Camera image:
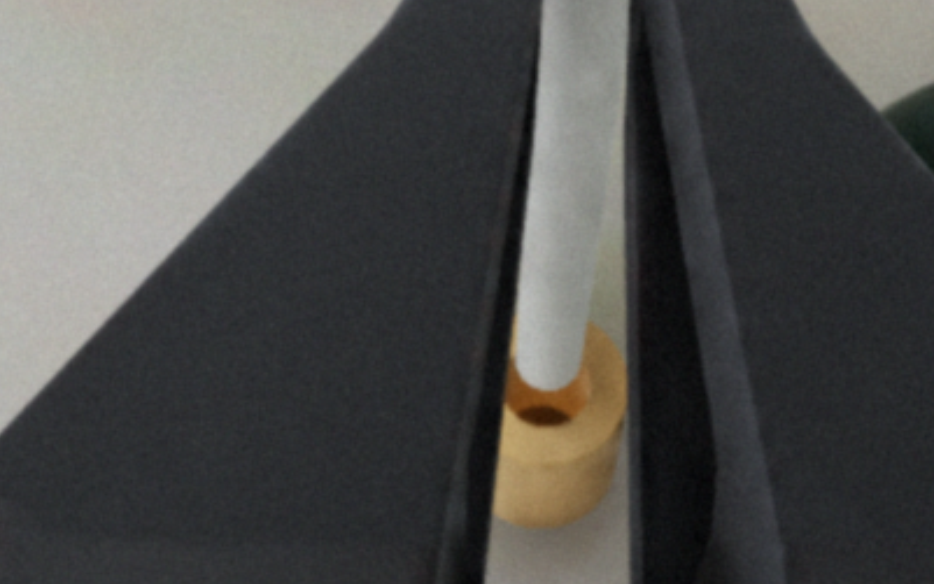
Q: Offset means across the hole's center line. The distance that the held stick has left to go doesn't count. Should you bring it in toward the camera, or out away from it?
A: In toward the camera
